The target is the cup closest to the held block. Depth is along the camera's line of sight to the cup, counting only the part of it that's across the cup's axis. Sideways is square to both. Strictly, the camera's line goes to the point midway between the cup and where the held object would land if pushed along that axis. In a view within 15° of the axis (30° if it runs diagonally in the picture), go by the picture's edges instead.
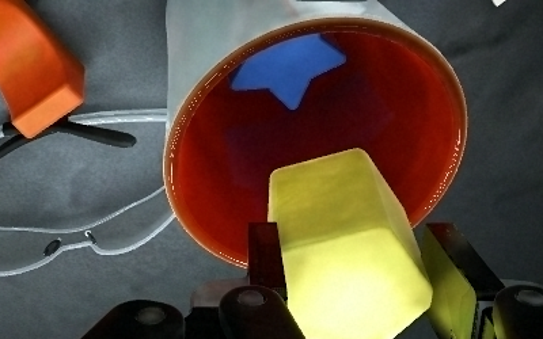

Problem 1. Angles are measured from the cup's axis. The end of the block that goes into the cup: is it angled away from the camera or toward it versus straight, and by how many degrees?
Away from the camera, 10.5°

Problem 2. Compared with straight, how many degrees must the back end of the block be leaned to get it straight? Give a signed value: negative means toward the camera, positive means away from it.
+10.5°

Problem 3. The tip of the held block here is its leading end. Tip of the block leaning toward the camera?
No

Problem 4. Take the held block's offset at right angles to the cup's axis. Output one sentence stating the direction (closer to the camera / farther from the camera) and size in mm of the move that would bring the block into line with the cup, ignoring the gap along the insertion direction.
Move it 7 mm closer to the camera.

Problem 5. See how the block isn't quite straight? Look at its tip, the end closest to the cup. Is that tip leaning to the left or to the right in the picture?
Right
